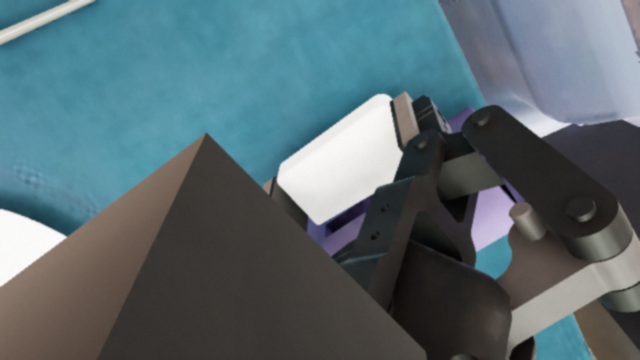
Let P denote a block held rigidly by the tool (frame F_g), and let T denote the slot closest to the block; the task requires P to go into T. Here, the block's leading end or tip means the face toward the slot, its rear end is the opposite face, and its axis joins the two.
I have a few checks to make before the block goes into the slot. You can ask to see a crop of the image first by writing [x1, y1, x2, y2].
[260, 90, 450, 280]
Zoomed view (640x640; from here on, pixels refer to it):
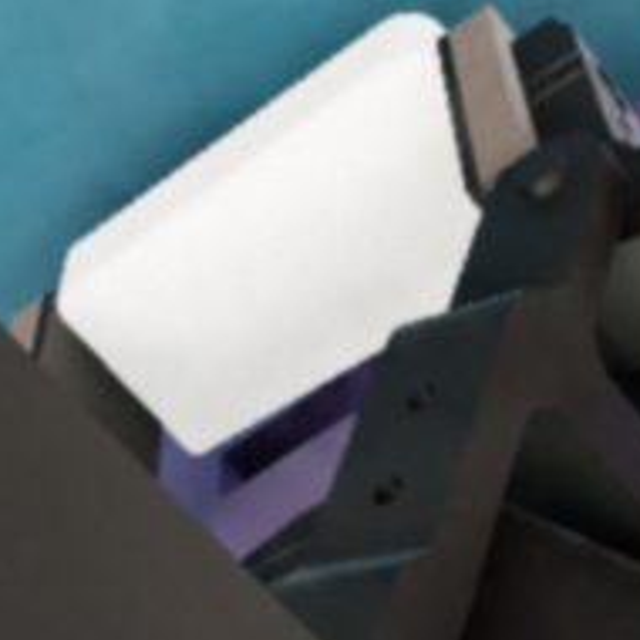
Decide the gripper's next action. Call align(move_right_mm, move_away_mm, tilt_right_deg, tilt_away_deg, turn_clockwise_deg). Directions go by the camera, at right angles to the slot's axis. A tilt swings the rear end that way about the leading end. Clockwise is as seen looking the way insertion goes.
align(0.4, 0.5, 2, 8, -7)
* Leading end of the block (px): [374, 328]
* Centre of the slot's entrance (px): [400, 356]
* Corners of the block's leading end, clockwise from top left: [199, 405], [564, 189], [578, 239], [194, 461]
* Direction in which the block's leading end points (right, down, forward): [0.61, 0.68, 0.40]
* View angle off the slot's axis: 68 degrees
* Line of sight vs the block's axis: 62 degrees
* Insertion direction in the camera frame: [0.61, 0.74, 0.28]
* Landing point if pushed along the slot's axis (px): [399, 360]
